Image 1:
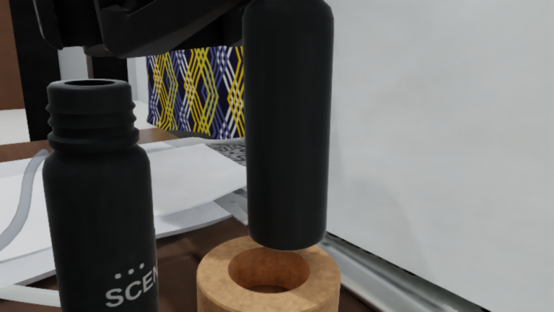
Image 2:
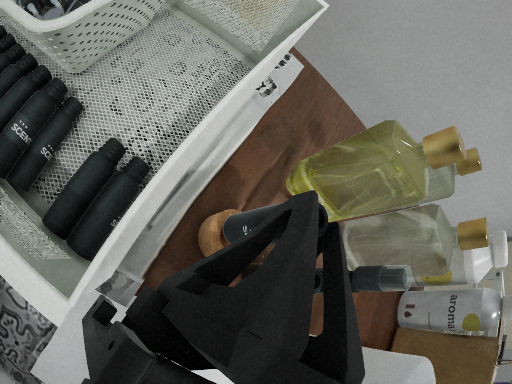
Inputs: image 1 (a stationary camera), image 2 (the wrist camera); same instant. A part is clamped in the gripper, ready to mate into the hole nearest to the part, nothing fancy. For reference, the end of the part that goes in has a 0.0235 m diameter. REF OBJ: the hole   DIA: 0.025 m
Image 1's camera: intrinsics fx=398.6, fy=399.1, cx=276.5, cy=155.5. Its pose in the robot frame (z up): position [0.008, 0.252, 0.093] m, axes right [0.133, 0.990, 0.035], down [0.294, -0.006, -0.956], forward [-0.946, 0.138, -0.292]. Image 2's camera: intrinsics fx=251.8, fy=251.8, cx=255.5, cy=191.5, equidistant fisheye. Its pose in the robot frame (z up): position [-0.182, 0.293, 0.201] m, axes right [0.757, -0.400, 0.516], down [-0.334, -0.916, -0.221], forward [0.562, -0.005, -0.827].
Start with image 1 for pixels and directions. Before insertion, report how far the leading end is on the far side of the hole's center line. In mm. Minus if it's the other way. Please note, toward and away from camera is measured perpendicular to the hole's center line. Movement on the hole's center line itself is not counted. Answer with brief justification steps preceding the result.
Image 1: leading end at (287, 233), hole at (269, 267)
Image 2: leading end at (236, 230), hole at (234, 236)
Let g be the gap along the axis, d the offset away from image 1's camera, and s the offset to the right in image 1
s ≈ 5.0 mm
In image 1 it looks 10.1 mm out along the axis: 0.84 g + 0.54 d - 0.01 s = 10.1
In image 2 it looks 1.8 mm out along the axis: 0.45 g - 0.88 d - 0.13 s = 1.8
Solving: g = 10.4 mm, d = 2.6 mm
So: 2.6
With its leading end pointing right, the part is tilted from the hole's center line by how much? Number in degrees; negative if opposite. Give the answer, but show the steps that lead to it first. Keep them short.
Leading end at (287, 233)
50 mm back along its center line: (287, 65)
If it were straight, that would be at (294, 65)
The difference has a component of 7.3 px left
At about 3.77 px/mm, that's 7.3 / 3.77 = 1.9 mm
Its rear end leans asin(1.9 / 50) = 2° that way, so its leading end points right
So: 2
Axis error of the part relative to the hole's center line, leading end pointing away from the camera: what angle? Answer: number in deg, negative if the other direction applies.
1
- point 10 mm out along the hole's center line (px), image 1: (270, 238)
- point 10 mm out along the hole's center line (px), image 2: (240, 235)
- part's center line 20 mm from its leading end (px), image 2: (250, 228)
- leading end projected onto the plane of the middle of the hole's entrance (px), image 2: (230, 231)
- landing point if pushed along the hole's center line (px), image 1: (285, 264)
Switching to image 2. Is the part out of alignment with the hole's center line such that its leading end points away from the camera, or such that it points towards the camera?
towards
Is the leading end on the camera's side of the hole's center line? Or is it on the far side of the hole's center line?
camera's side
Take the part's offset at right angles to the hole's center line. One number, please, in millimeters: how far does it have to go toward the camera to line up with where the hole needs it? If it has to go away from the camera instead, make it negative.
-3.1 mm
